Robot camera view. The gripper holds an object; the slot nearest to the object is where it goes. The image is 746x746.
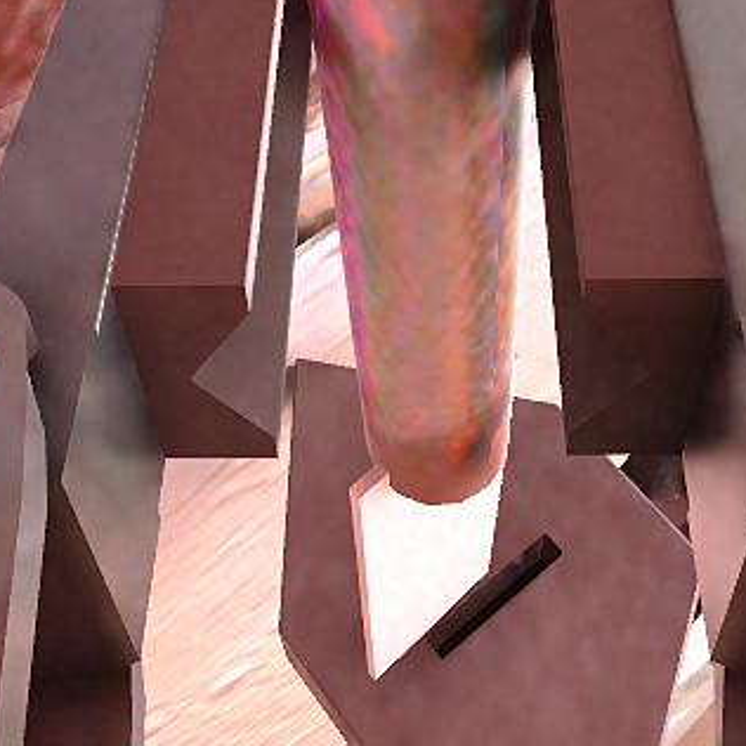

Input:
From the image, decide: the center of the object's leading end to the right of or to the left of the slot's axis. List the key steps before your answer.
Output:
Leading end at (429, 620), slot at (495, 594)
Gap along the axis ≈ 13.5 mm
Pushed straight in, it lands at (430, 641)
Its miss has a component of 62.9 px to the left
Scale that way ≈ 4.95 px/mm
Offset = 62.9 / 4.95 = 12.7 mm
Answer: left

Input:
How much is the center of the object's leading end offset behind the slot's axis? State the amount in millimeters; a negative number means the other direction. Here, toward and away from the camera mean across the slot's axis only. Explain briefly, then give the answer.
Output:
Leading end at (429, 620), slot at (495, 594)
Gap along the axis ≈ 13.5 mm
Pushed straight in, it lands at (430, 641)
Its miss has a component of 52.4 px toward the viewer
Scale that way ≈ 5.11 px/mm
Offset = 52.4 / 5.11 = 10.3 mm
Answer: -10.3

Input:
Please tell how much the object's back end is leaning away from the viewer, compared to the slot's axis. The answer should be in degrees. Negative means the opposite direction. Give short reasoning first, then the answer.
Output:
Leading end at (429, 620)
50 mm back along its center line: (429, 528)
If it were straight, that would be at (428, 523)
The difference has a component of 4.3 px toward the viewer
At about 6.09 px/mm, that's 4.3 / 6.09 = 0.7 mm
Its back end leans asin(0.7 / 50) = 1° that way, so its leading end points away from the viewer
Answer: -1

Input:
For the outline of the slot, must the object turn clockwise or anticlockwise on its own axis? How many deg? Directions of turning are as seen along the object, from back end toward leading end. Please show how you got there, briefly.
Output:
Across its leading end, its midline runs from (371, 676) to (485, 566)
Matched to the slot, that would run from (368, 672) to (488, 570)
So it's rolled about 3° anticlockwise
Answer: 3° clockwise

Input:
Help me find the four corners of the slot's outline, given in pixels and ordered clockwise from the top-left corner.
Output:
(423, 636), (545, 532), (564, 553), (441, 659)

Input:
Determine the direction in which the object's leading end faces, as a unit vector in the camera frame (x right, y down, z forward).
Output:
[0.03, 0.63, 0.78]

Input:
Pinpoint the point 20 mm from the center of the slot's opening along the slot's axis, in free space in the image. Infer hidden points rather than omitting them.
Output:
(498, 560)
